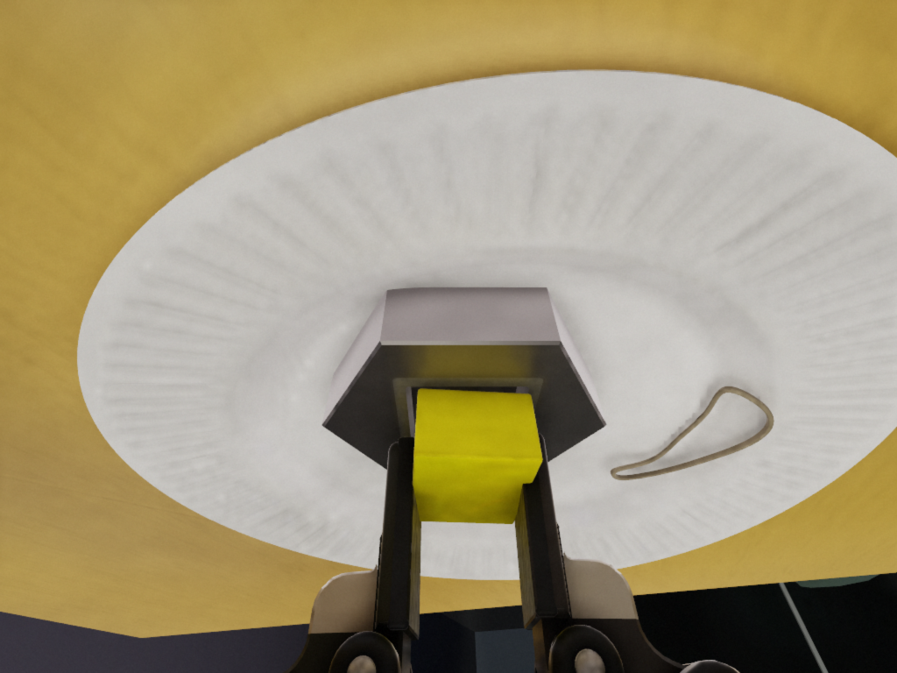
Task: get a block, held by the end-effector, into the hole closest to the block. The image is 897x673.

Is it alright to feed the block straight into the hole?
Not yet. Turn the block 4° anticlockwise, as seen from its back end. Move the block 2.1 mm further from the camera. Then push it straight in.
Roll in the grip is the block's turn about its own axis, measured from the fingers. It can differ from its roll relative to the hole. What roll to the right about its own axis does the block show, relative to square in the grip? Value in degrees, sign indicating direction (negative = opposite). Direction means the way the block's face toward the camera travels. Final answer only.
+7
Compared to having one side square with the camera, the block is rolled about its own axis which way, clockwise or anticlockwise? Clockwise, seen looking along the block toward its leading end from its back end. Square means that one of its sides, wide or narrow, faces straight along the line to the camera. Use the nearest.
Clockwise
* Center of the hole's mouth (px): (464, 426)
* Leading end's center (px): (467, 429)
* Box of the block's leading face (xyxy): [414, 386, 531, 462]
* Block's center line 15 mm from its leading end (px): (469, 485)
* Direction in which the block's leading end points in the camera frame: [0.00, -0.70, 0.71]
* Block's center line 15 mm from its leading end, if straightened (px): (469, 486)
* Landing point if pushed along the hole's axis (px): (466, 422)
